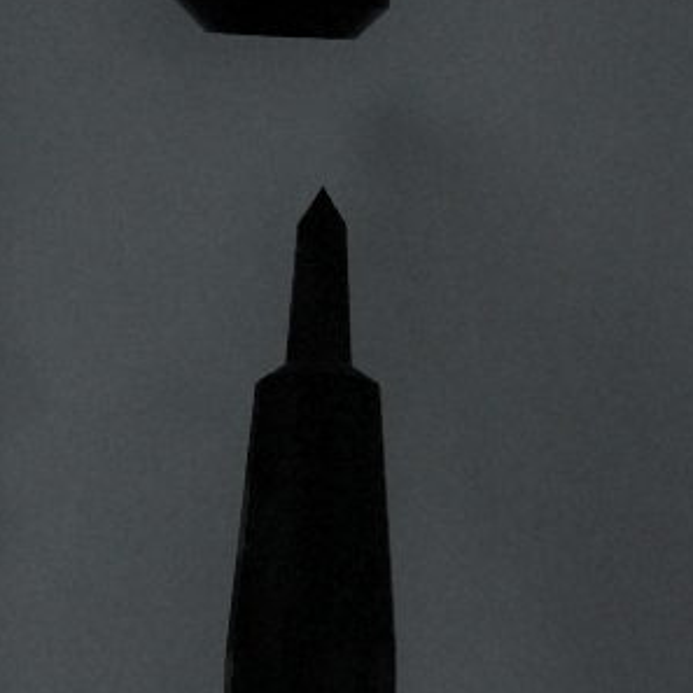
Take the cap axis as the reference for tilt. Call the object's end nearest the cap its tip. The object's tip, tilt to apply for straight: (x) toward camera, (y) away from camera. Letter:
x
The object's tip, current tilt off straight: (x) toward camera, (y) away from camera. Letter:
y
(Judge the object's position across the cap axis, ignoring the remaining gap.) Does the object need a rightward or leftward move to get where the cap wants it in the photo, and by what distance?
Leftward, 2 mm
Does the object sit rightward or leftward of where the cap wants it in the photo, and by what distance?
Rightward, 2 mm
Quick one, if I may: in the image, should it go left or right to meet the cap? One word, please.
left
